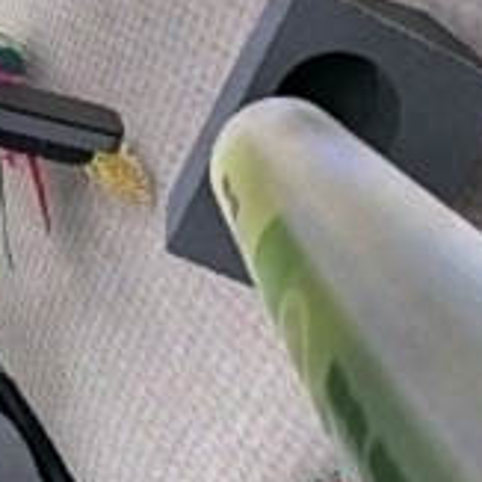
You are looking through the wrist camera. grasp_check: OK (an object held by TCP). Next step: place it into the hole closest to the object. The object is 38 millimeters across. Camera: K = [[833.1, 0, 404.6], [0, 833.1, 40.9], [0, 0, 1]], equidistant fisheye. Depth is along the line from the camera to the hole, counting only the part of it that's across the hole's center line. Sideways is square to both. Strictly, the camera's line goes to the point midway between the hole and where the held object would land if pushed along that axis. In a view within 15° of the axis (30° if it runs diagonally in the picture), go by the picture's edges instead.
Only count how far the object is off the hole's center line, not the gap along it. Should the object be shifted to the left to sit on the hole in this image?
No
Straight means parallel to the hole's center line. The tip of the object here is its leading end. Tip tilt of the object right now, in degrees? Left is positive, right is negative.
+6°
